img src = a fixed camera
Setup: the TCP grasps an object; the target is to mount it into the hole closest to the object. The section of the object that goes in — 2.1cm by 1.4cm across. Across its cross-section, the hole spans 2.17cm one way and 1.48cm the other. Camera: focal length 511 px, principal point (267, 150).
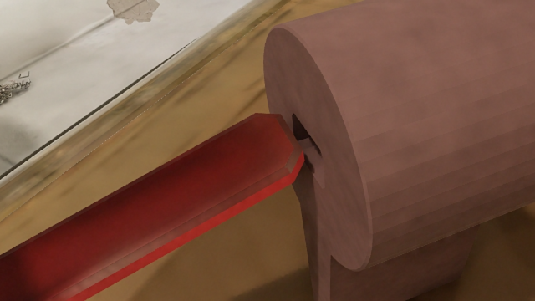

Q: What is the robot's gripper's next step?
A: Swing the object's tail end 10.4° toward the top of the picture and 8.8° toward the viewer, pivoting on its leading end. Twist it 27.4° anticlockwise, as seen from its tail end. Move the object 5 mm toward the bottom of the picture and 3 mm toward the viewer. Then guide it straight in.
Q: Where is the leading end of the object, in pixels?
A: (293, 137)
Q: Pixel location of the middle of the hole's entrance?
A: (307, 150)
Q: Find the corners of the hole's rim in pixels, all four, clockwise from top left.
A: (291, 109), (323, 154), (325, 193), (294, 147)
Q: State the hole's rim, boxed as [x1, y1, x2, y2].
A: [291, 109, 325, 193]
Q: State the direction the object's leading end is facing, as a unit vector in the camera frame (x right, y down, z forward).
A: [0.88, -0.48, 0.04]
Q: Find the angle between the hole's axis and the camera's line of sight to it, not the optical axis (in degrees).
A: 74.4°
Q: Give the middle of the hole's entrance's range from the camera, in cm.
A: 14.5 cm
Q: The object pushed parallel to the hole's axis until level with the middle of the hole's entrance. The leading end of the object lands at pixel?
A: (300, 135)
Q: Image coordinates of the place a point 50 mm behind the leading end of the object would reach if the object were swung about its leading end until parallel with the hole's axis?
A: (121, 194)
